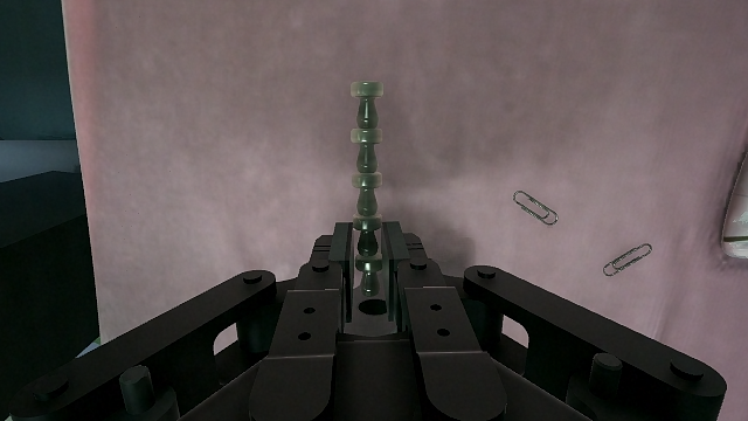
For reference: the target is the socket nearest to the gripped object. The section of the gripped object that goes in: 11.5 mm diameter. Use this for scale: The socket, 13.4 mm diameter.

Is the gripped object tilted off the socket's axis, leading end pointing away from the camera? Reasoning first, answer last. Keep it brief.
If it were straight, the gripped object would be seen about 63° from end-on
It's seen about 66° from end-on
Its tail end leans 66 - 63 = 3° away from the camera, so its leading end points towards the camera
Final answer: No
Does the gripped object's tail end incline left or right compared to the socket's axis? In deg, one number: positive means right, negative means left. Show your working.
Leading end at (370, 294)
50 mm back along its center line: (368, 169)
If it were straight, that would be at (370, 169)
The difference has a component of 2.4 px left
At about 2.7 px/mm, that's 2.4 / 2.7 = 0.9 mm
Its tail end leans asin(0.9 / 50) = 1° that way, so its leading end points right
Final answer: -1
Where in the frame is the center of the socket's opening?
(374, 306)
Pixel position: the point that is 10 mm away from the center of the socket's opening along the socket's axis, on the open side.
(374, 284)
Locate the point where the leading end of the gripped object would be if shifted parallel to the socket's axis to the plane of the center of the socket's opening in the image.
(370, 306)
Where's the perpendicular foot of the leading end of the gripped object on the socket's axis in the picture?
(374, 294)
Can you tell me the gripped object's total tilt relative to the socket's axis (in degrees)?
2°
